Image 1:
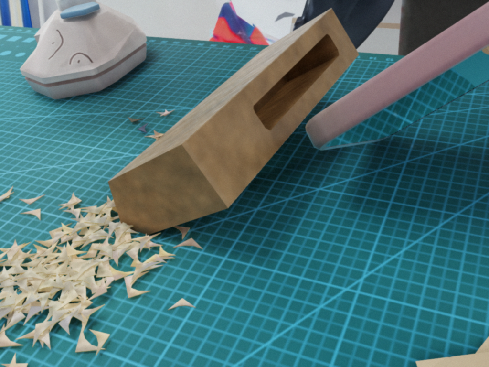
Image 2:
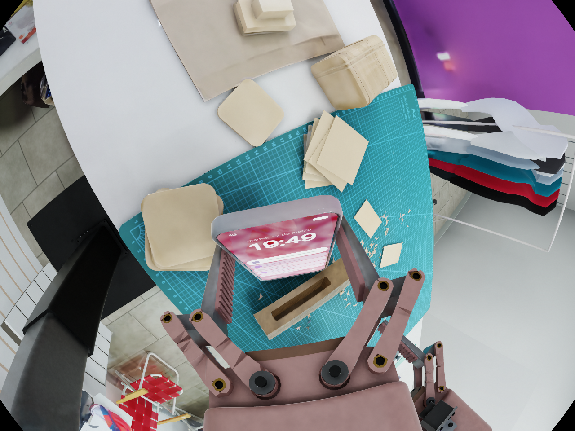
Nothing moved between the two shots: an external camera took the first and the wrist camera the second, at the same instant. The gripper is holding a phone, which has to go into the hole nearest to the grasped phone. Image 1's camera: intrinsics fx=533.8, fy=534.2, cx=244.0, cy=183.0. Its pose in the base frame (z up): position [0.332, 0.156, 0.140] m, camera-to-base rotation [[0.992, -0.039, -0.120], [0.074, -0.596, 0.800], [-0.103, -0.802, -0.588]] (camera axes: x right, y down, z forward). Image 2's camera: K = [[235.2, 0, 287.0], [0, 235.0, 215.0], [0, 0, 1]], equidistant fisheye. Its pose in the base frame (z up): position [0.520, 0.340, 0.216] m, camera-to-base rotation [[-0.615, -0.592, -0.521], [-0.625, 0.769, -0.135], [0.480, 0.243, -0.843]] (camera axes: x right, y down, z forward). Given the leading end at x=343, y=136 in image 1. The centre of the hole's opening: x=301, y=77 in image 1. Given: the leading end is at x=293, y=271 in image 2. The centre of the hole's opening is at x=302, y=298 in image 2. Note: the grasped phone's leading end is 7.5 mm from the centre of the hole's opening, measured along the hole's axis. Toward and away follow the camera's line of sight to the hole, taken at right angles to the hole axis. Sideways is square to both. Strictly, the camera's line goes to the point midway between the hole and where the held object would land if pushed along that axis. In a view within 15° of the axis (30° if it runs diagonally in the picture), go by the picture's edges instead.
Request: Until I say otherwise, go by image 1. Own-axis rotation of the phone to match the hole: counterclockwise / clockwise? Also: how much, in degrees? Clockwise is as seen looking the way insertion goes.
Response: 25° counterclockwise
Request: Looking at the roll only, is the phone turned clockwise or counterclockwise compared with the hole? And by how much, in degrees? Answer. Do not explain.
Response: 25° clockwise
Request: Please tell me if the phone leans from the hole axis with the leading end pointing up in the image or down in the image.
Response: Down
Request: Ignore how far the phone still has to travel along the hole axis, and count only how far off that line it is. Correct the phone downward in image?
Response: No
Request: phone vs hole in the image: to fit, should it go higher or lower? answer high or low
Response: high
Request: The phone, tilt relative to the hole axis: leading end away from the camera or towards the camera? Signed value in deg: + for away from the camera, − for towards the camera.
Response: -9
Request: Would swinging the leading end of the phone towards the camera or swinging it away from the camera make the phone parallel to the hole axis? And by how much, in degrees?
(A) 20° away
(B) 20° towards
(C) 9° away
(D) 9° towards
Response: C
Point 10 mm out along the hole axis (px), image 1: x=319, y=68
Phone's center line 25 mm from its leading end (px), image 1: x=393, y=105
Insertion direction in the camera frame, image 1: [-0.67, 0.25, 0.70]
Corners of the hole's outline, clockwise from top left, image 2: x=269, y=312, x=325, y=275, x=331, y=283, x=276, y=321
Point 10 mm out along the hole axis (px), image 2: x=302, y=295
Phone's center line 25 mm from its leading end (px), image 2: x=291, y=267
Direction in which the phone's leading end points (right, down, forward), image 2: [0.09, 0.43, 0.90]
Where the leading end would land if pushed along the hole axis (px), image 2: x=292, y=274
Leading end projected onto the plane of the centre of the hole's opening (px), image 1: x=329, y=141
